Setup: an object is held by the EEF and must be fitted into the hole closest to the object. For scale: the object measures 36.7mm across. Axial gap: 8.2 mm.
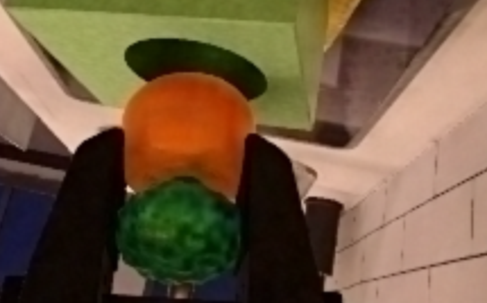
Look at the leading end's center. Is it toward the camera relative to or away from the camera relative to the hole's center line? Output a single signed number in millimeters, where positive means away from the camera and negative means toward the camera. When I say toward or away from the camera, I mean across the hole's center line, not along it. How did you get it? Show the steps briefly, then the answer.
Leading end at [189, 110], hole at [195, 73]
Gap along the axis ≈ 8.2 mm
Pushed straight in, it lands at [196, 84]
Its miss has a component of 9.8 px away from the camera
Scale that way ≈ 1.36 px/mm
Offset = 9.8 / 1.36 = 7.2 mm
Final answer: +7.2
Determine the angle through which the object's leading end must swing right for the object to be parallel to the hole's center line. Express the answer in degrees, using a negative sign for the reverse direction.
+7
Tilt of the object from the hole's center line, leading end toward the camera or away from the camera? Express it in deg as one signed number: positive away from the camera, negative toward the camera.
+21
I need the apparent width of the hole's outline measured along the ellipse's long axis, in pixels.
147 px
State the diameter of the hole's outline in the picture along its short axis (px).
58 px
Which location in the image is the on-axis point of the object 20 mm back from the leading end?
[186, 169]
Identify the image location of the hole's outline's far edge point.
[189, 98]
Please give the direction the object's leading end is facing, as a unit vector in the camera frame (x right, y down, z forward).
[0.03, -0.76, 0.65]
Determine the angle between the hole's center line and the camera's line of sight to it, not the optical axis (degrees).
67°
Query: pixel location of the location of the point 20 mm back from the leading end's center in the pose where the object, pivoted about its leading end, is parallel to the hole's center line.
[174, 177]
